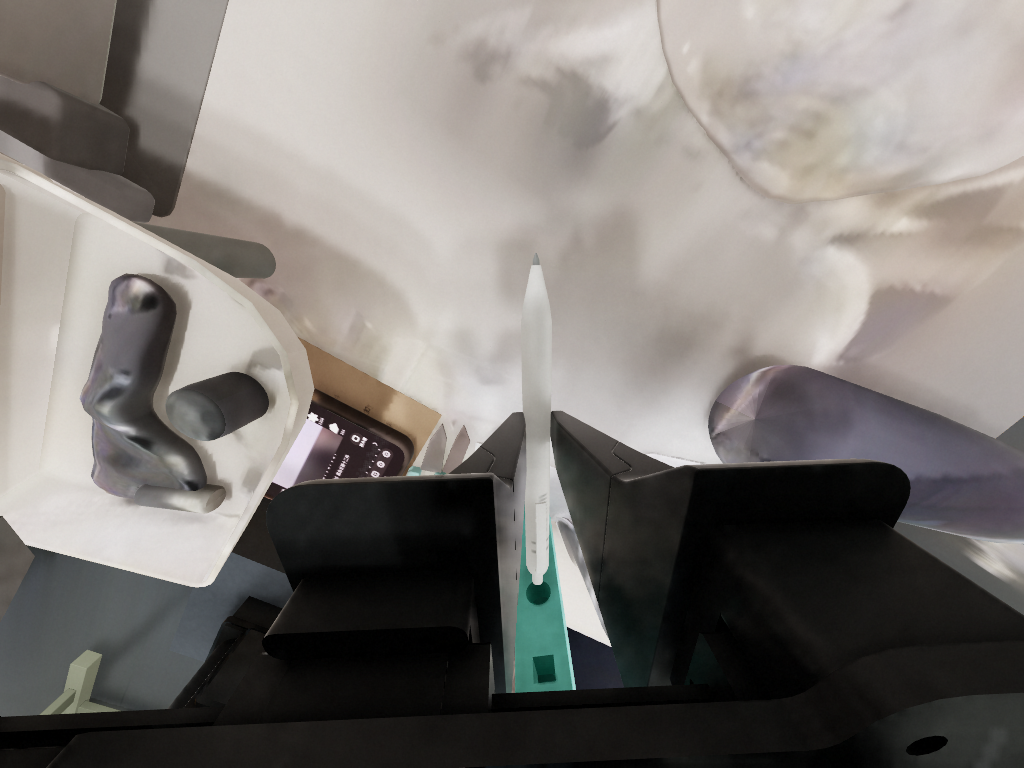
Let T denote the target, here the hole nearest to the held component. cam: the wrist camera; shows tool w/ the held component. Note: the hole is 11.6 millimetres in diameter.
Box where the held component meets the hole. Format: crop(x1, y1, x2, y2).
crop(470, 510, 590, 630)
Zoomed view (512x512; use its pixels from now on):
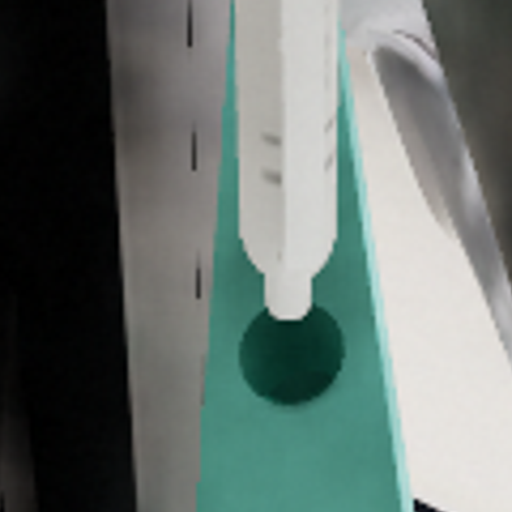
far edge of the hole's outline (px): (279, 301)
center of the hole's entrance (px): (291, 350)
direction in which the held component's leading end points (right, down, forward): [0.03, 0.94, 0.34]

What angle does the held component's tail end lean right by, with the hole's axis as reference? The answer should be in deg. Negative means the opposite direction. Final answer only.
+10

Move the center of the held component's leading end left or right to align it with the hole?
left
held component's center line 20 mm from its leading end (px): (287, 164)

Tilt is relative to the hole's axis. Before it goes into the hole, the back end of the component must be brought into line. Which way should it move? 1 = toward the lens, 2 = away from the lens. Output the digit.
2

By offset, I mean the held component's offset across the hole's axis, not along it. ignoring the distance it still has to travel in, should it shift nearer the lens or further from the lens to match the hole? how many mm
nearer the lens, 2 mm
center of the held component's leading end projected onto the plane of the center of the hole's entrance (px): (295, 334)
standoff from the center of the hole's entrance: 5 mm
